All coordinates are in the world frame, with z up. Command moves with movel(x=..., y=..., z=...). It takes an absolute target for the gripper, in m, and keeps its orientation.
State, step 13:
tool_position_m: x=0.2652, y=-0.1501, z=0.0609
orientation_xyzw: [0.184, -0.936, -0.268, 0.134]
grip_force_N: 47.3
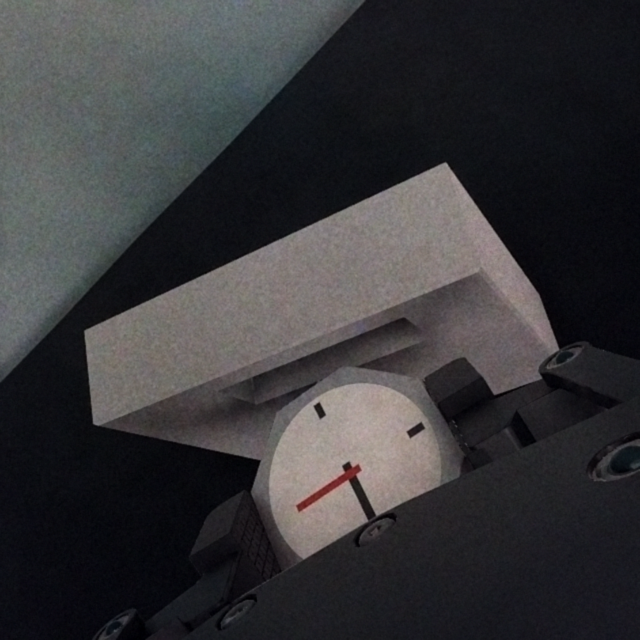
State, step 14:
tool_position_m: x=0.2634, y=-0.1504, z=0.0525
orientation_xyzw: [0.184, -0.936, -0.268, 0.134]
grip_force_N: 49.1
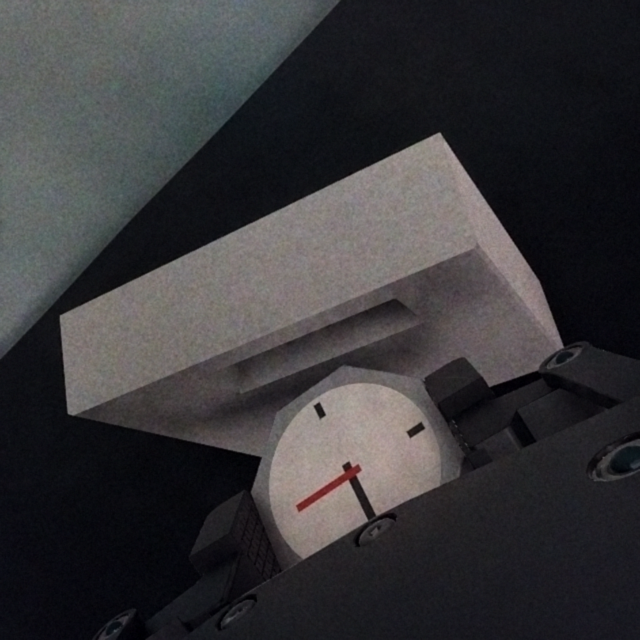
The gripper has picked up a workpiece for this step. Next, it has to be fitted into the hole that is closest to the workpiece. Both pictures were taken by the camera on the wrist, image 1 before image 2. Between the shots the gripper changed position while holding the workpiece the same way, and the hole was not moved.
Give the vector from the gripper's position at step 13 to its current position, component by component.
x=-0.0018, y=-0.0003, z=-0.0084
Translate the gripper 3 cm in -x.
movel(x=0.2334, y=-0.1504, z=0.0525)
